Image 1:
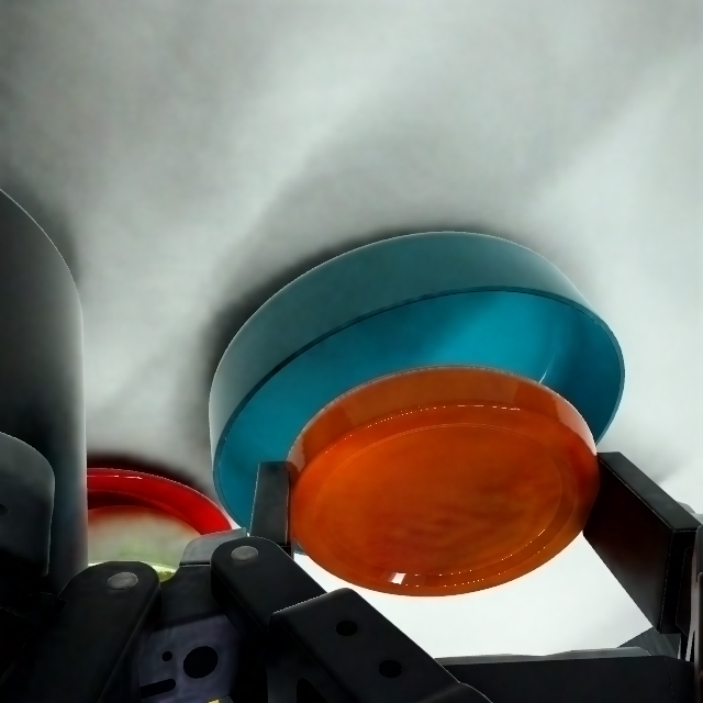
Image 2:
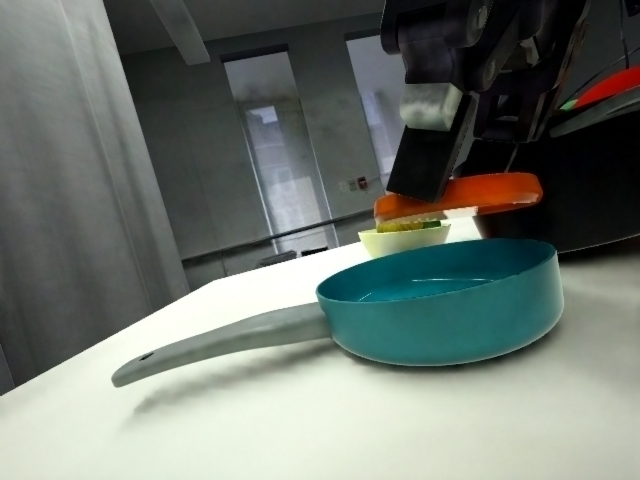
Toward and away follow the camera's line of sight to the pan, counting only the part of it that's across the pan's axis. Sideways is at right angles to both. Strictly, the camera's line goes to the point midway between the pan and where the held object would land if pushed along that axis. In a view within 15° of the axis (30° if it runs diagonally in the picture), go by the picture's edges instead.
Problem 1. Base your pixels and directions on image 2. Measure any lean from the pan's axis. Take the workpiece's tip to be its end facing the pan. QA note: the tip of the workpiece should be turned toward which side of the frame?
Right
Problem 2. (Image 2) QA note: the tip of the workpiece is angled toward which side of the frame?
Left
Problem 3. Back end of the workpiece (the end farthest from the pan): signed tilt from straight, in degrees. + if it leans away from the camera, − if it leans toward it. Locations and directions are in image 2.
7.0°
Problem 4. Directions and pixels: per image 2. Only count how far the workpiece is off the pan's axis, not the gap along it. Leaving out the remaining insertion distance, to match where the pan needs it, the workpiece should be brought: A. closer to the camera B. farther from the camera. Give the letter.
B
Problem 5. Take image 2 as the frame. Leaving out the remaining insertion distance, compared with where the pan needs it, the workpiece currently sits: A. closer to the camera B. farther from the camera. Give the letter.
A
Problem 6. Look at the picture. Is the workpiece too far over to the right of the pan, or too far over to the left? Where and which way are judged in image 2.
right
